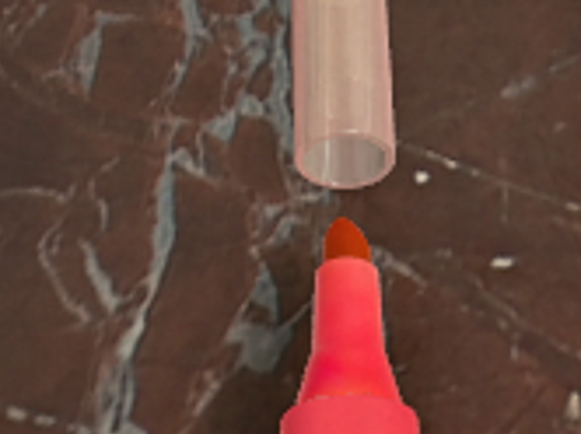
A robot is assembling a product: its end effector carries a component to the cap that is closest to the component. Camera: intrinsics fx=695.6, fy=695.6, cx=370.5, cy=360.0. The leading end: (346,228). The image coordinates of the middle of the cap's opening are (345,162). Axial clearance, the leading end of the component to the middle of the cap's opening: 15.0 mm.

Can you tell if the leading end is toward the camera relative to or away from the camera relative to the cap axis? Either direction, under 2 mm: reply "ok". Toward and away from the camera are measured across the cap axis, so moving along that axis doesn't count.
Toward

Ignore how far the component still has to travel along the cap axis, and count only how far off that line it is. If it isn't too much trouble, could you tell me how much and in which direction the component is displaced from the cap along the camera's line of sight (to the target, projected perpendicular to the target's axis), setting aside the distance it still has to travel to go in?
8 mm toward the camera

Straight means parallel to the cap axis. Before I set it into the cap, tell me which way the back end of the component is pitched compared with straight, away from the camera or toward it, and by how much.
Toward the camera by 10°

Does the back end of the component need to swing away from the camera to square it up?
Yes
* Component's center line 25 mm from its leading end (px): (349,411)
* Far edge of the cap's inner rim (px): (345,183)
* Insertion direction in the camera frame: [-0.04, -0.95, 0.30]
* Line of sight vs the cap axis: 57°
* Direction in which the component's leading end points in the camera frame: [-0.03, -0.88, 0.46]
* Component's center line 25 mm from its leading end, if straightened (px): (353,423)
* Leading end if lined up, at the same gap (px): (348,257)
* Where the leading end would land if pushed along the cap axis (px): (342,127)
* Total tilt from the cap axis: 10°
